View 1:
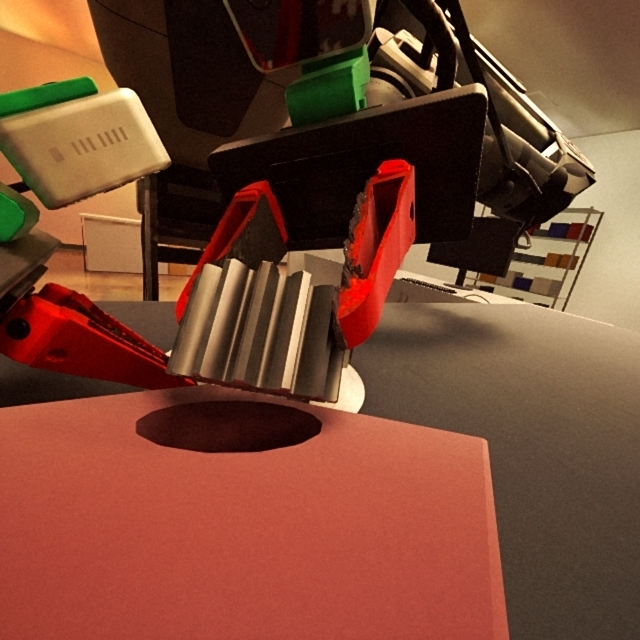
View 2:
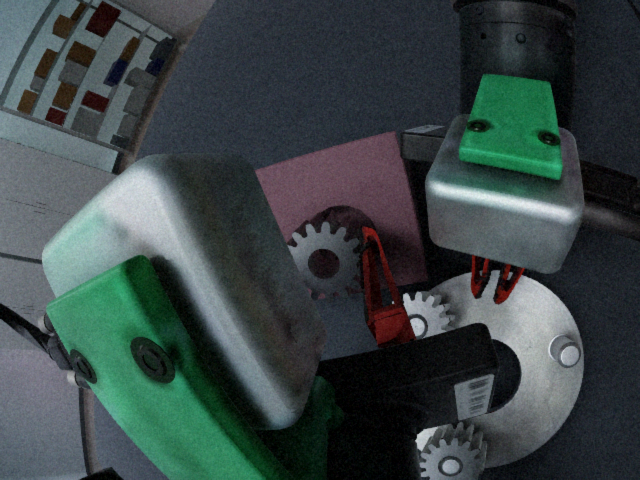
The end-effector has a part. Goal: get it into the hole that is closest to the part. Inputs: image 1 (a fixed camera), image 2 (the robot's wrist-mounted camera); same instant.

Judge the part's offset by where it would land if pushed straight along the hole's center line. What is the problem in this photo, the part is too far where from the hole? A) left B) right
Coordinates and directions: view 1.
B
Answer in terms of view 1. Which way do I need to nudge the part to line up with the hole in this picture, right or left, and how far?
Left, 4.1 mm
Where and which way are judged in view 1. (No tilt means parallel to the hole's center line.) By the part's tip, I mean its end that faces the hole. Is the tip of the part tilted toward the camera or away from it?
toward
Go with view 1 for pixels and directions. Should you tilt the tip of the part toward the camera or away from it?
away
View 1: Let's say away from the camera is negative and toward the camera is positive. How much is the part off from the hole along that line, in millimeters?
+1.7 mm
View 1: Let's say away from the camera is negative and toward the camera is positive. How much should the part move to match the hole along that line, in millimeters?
-1.7 mm
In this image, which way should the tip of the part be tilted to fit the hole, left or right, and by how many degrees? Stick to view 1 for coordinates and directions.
Right, 7.6 degrees
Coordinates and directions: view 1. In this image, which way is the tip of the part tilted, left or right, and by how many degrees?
Left, 7.6 degrees
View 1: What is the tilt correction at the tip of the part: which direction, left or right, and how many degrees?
Right, 7.6°
